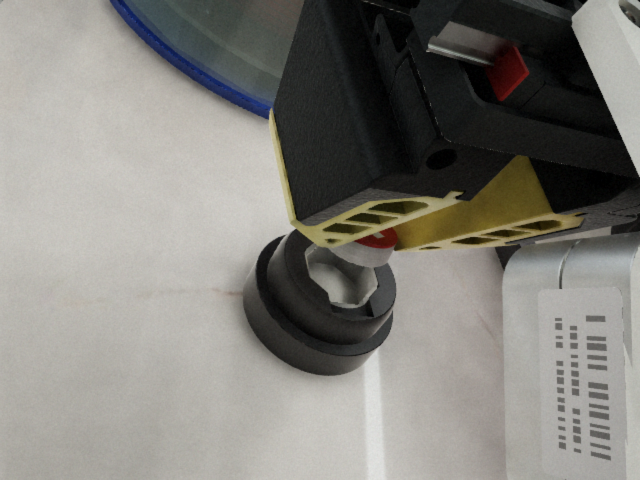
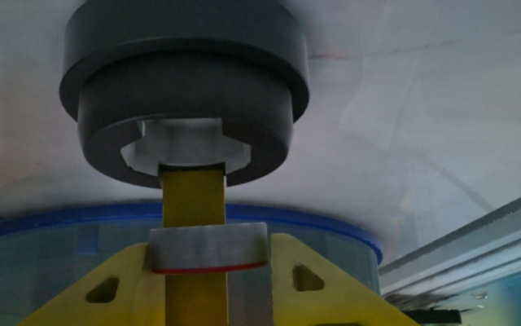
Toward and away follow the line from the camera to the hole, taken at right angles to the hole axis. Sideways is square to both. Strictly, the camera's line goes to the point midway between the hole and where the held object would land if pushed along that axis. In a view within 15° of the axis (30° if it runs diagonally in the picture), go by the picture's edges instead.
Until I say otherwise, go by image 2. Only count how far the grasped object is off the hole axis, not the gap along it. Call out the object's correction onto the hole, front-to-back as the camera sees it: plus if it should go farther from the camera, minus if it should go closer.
+2.8 mm

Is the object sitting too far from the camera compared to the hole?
No

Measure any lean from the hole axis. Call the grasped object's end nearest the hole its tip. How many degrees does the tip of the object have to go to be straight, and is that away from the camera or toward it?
16°, away from the camera

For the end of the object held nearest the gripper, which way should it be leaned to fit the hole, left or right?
left

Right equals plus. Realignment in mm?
-4.1 mm
